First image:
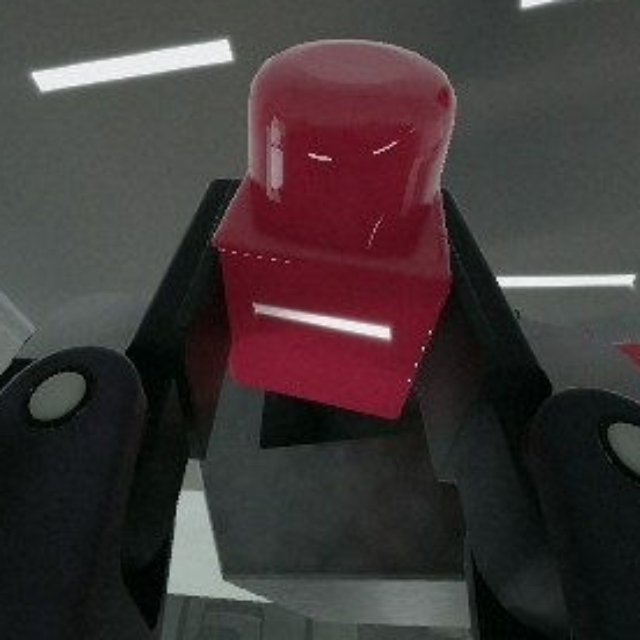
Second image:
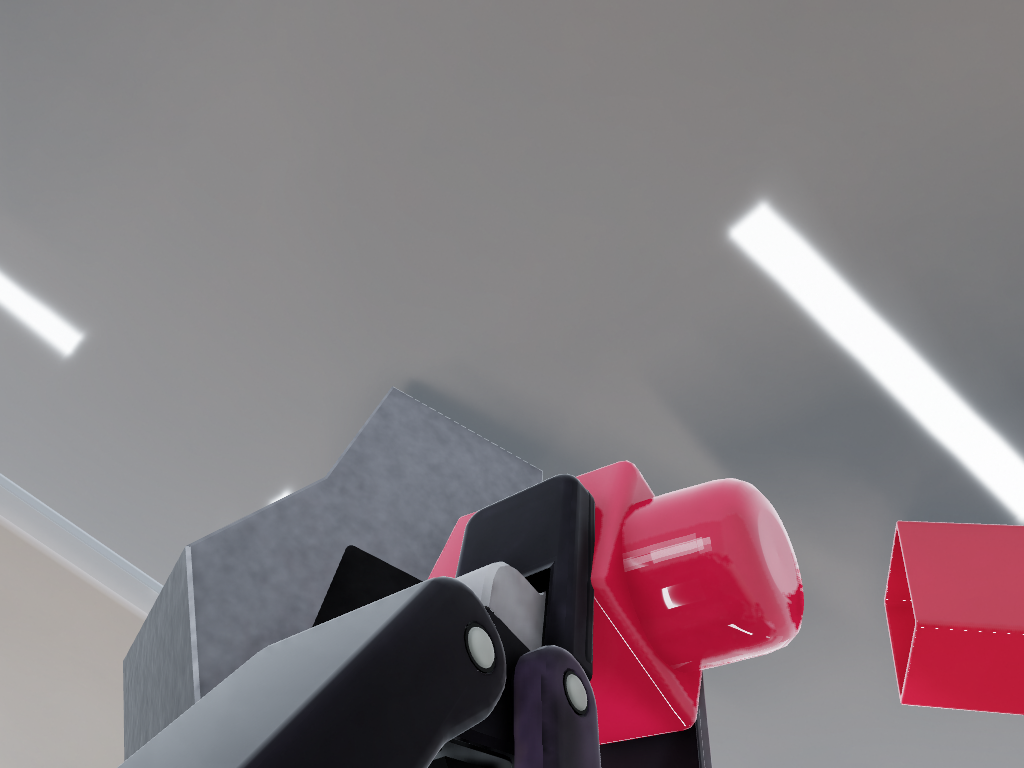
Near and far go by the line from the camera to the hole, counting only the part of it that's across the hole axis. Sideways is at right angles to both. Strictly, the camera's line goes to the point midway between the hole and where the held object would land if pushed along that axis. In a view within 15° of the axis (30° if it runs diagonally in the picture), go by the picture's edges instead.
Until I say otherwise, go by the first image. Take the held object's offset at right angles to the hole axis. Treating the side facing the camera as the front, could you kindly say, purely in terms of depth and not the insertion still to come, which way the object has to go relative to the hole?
Toward the back
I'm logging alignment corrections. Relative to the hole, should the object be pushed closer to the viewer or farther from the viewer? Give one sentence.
It should be pushed farther from the viewer.
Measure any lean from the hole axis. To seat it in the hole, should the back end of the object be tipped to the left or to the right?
left
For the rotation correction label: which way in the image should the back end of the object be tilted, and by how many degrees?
Left, 21°
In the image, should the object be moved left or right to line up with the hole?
Left
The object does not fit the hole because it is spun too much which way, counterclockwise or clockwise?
clockwise
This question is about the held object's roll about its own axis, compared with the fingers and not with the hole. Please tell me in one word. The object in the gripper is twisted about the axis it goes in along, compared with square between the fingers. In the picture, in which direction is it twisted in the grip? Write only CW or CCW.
CW
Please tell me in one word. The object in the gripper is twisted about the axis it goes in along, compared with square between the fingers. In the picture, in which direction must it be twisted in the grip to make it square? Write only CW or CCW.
CCW
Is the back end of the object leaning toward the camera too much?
Yes
